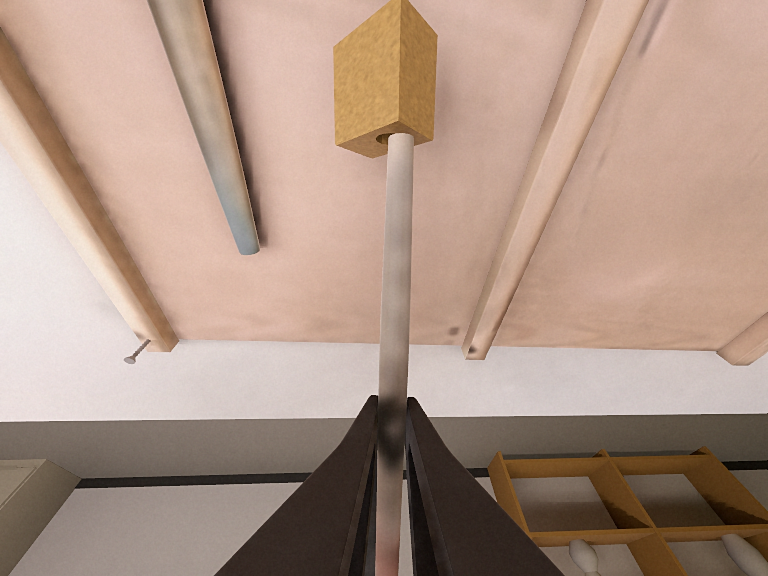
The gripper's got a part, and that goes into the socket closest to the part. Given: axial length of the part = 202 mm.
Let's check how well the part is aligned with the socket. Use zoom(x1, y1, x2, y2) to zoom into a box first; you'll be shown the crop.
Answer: zoom(330, 60, 510, 240)
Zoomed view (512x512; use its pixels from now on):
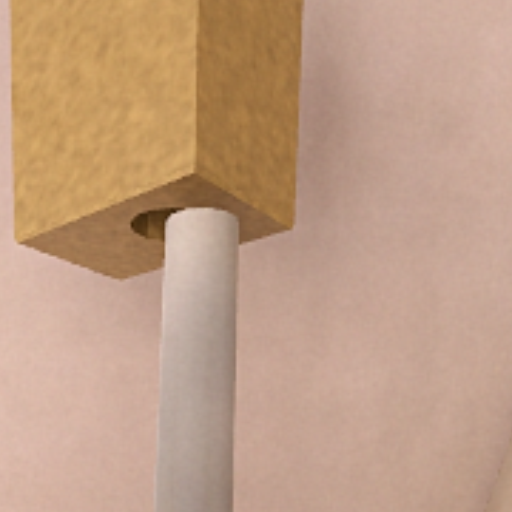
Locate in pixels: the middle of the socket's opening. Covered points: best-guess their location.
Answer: (170, 225)
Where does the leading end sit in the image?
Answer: (202, 222)
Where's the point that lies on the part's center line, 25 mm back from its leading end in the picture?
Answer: (195, 457)
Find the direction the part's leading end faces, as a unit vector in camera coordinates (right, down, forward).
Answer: [0.02, -0.98, -0.18]
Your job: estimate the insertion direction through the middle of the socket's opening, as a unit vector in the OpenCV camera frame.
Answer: [0.01, -0.99, -0.16]
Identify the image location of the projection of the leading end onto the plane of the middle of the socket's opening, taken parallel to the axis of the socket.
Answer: (203, 193)
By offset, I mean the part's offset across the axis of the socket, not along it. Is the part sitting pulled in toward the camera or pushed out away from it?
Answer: Pulled in toward the camera, 8.6 mm.
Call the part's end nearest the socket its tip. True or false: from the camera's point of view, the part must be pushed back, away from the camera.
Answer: True
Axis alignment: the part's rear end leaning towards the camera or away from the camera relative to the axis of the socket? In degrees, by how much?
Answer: away, 1 degree
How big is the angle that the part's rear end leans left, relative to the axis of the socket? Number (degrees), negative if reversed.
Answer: 1
